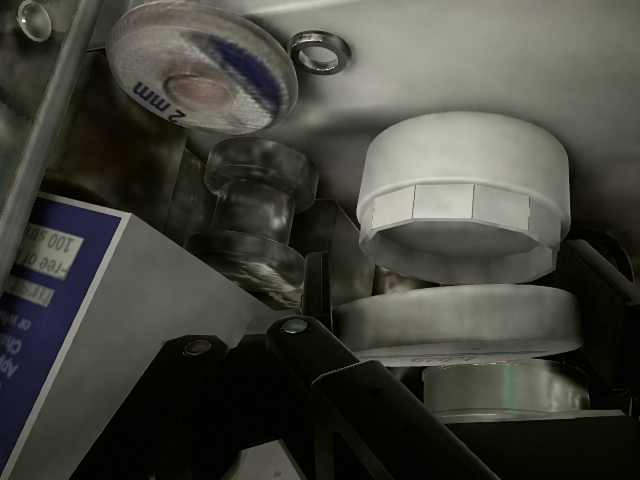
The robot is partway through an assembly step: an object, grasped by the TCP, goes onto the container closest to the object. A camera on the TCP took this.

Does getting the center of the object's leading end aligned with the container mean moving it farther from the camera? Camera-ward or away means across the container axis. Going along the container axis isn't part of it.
Yes
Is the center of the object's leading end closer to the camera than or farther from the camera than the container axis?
Closer
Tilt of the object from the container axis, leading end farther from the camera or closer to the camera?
Closer
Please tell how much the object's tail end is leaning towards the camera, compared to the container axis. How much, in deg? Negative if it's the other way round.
-6
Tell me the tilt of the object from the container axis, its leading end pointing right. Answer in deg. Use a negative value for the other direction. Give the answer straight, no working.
-10
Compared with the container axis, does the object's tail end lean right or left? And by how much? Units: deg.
Right, 10°
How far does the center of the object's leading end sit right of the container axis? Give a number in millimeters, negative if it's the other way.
-1.5
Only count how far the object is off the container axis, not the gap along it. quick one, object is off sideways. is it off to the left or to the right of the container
to the left
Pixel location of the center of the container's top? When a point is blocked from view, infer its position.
(456, 256)
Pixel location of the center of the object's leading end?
(447, 308)
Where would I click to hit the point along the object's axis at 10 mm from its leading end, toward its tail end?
(450, 346)
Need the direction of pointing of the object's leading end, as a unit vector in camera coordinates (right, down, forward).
[-0.04, -0.96, 0.28]
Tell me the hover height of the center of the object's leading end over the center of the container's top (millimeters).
18.6 mm
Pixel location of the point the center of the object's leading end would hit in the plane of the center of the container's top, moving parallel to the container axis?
(452, 243)
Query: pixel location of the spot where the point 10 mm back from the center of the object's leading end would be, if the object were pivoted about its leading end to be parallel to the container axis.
(444, 345)
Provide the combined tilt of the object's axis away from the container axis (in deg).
11°
